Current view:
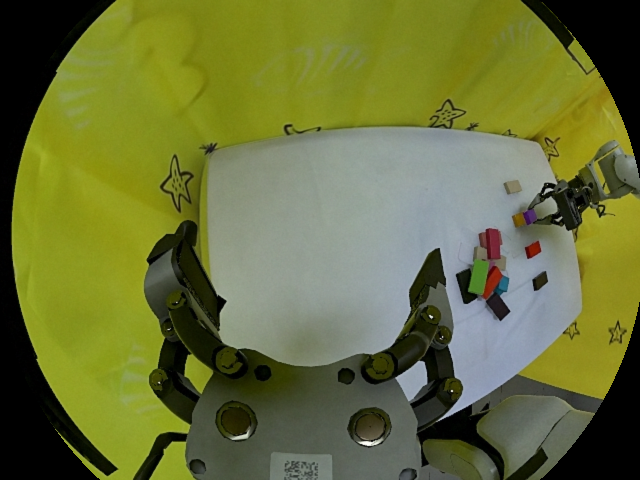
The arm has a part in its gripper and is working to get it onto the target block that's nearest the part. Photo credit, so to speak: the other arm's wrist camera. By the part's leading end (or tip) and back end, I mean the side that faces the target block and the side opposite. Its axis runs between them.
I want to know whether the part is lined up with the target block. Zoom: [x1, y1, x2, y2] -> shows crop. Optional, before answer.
[470, 160, 570, 260]
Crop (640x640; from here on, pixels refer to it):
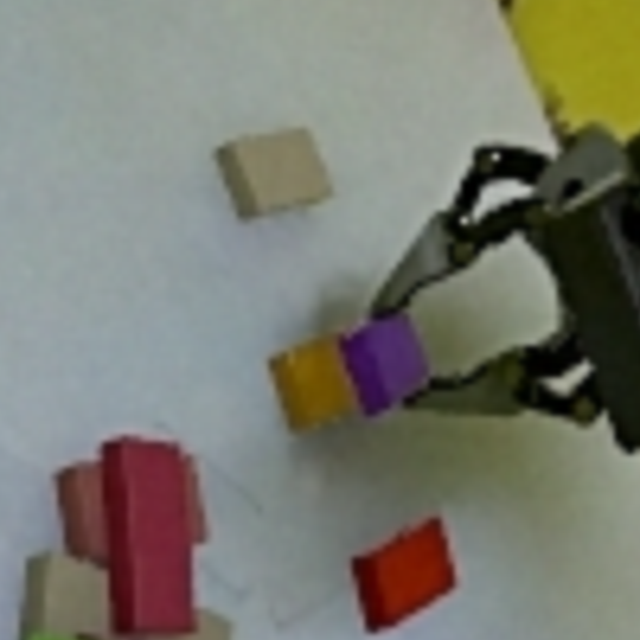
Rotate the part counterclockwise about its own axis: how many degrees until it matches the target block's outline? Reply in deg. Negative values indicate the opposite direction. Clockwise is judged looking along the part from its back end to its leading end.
-4
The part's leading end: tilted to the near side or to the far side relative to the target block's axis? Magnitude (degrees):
Near side, 12°
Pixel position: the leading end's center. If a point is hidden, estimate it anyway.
[372, 364]
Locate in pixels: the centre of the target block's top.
[357, 365]
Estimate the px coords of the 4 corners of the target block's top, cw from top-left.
[287, 349], [396, 308], [420, 379], [313, 428]
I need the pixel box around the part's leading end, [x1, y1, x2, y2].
[334, 313, 407, 420]
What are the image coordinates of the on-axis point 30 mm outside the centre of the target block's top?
[413, 342]
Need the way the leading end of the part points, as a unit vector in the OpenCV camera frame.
[-0.23, 0.28, 0.93]
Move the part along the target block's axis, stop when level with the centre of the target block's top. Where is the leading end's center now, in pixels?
[336, 379]
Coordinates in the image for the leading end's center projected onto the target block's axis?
[393, 350]
